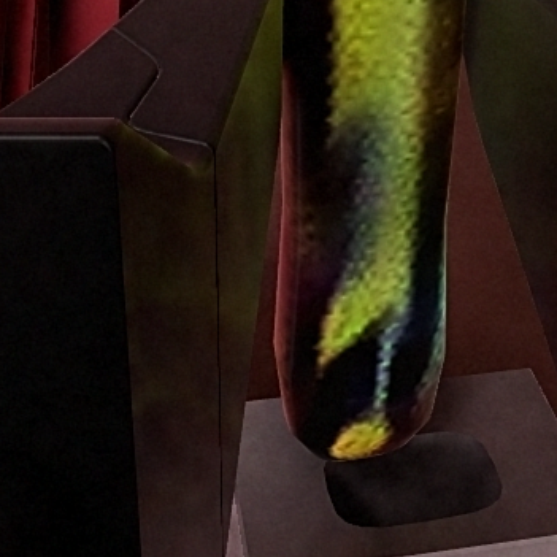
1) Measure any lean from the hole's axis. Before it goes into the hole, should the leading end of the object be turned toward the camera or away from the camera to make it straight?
toward
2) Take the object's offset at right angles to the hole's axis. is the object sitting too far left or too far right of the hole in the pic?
too far left
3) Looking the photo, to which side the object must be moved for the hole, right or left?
Right
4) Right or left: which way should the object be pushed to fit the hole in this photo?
It should be pushed to the right.
